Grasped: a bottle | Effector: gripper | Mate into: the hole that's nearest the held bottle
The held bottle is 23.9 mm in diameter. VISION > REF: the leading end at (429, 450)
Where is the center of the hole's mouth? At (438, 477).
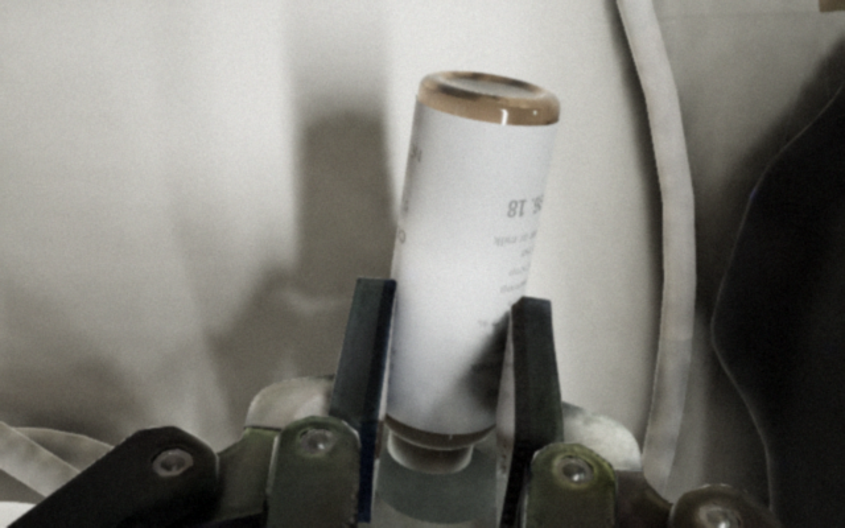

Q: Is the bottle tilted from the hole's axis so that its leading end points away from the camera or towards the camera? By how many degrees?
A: 5° towards
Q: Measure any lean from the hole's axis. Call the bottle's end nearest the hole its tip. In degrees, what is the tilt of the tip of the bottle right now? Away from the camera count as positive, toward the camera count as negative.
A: -5°
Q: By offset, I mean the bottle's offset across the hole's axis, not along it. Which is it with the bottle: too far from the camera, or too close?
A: Too far from the camera, 5.5 mm.
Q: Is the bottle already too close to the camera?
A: No
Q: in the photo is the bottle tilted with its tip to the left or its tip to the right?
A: left
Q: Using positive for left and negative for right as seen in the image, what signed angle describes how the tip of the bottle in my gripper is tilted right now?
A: 2°
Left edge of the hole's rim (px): (372, 468)
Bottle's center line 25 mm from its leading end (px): (449, 331)
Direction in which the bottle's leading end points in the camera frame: [-0.14, 0.92, 0.36]
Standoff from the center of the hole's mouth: 1.9 mm
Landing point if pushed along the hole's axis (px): (428, 457)
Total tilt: 6°
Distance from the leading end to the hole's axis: 6.0 mm
